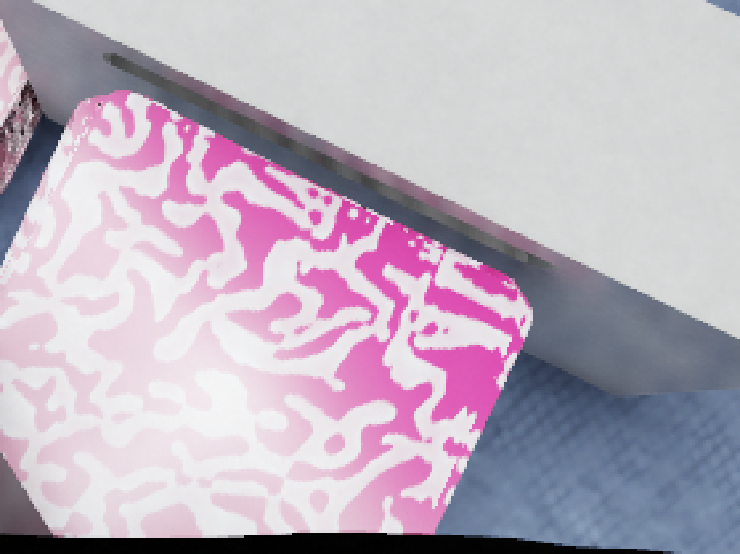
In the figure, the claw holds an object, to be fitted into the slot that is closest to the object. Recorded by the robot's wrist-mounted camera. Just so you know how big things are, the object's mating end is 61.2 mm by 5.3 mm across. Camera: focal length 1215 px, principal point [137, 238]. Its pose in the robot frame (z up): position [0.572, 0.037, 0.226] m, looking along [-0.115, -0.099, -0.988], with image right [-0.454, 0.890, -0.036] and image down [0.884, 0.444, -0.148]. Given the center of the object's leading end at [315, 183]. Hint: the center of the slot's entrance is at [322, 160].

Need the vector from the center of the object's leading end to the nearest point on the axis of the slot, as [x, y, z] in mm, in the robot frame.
[0.0, -0.5, 0.5]
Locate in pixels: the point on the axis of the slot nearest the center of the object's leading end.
[312, 180]
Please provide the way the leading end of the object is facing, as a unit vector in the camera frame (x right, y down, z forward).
[0.43, -0.89, 0.13]
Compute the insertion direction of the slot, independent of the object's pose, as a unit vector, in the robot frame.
[-1.00, 0.00, 0.00]
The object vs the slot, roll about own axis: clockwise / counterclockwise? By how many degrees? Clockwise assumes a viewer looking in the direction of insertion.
Clockwise, 7°
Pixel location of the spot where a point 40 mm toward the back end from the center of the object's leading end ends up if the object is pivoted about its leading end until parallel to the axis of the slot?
[168, 478]
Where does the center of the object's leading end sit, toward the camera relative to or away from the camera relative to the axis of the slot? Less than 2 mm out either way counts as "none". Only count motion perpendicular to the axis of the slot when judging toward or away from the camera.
none
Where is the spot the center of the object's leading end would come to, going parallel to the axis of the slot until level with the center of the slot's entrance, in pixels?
[325, 162]
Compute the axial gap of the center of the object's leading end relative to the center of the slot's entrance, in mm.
2.9 mm
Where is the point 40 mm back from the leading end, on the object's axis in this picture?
[177, 482]
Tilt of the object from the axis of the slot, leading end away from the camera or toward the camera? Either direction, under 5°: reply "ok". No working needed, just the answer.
ok
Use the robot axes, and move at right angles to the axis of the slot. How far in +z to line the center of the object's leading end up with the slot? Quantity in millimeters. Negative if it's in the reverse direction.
0.5
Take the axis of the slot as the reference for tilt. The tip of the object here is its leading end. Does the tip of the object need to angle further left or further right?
Further right
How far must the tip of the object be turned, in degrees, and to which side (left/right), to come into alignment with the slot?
2 degrees, right
